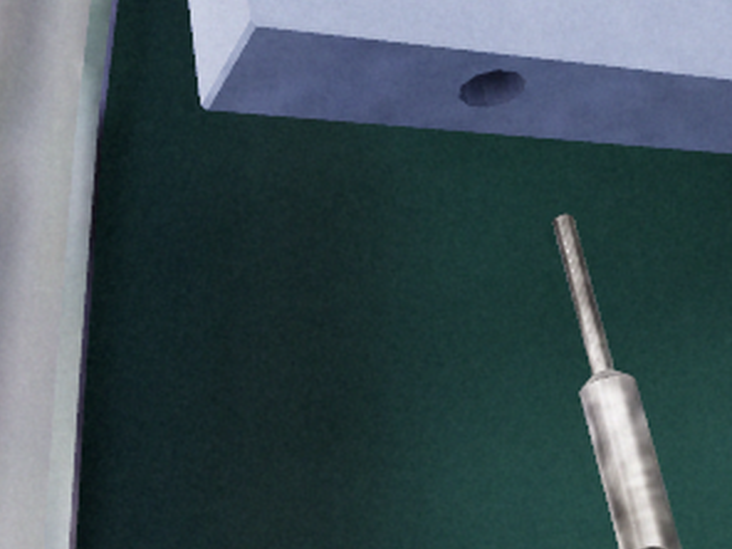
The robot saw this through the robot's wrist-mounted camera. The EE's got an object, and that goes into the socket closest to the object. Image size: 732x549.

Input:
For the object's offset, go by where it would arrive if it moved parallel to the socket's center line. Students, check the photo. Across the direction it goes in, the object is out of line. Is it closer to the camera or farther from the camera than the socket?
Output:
Farther
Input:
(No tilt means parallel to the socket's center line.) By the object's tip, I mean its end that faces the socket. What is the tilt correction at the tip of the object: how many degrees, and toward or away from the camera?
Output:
5° away from the camera
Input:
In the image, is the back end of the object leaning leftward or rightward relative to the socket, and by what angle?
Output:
Rightward, 2°
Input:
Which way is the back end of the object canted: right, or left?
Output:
It's canted right.
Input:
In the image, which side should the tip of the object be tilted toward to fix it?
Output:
Right
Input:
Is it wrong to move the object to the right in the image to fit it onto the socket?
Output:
Yes
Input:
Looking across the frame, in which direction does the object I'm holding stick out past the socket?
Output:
To the right.
